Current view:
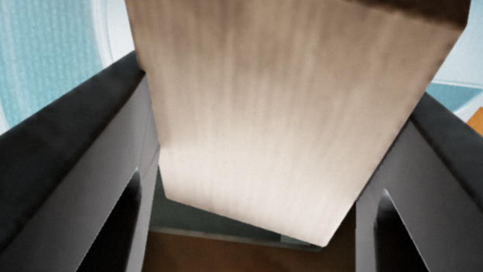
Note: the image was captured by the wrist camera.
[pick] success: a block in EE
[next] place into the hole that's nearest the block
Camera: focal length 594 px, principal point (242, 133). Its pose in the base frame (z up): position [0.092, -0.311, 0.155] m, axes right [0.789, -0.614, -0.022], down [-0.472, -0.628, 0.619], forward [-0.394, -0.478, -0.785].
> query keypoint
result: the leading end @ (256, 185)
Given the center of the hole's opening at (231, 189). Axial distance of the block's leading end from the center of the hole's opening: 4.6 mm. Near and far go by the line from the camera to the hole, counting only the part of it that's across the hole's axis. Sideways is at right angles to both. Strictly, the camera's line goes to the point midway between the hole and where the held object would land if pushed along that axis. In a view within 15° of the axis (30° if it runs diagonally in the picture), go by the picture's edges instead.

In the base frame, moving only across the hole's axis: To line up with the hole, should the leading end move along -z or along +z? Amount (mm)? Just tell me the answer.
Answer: -z, 0.2 mm

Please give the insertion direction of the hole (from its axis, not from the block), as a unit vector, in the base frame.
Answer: [-0.66, -0.60, -0.46]

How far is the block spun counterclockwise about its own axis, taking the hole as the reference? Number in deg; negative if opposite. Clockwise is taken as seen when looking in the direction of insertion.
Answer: -12

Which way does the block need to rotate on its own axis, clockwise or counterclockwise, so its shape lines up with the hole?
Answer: counterclockwise

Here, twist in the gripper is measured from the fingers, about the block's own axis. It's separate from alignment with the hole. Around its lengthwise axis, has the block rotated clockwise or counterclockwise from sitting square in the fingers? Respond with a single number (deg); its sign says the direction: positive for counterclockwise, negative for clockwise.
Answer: -12

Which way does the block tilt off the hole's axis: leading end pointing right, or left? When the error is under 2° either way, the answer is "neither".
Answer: right

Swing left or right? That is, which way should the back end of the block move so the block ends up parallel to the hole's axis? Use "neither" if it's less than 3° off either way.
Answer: right

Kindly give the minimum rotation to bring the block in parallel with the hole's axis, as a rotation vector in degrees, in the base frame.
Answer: [3, 1, -5]

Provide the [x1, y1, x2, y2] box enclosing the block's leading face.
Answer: [164, 126, 345, 249]

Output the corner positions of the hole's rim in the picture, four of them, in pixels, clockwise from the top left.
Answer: (153, 136), (316, 158), (312, 245), (138, 224)

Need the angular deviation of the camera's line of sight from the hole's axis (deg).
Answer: 20°

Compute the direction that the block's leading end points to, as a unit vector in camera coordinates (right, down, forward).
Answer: [-0.04, 0.44, 0.90]

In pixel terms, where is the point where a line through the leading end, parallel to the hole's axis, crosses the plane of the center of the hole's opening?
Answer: (251, 193)

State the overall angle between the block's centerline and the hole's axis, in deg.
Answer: 6°
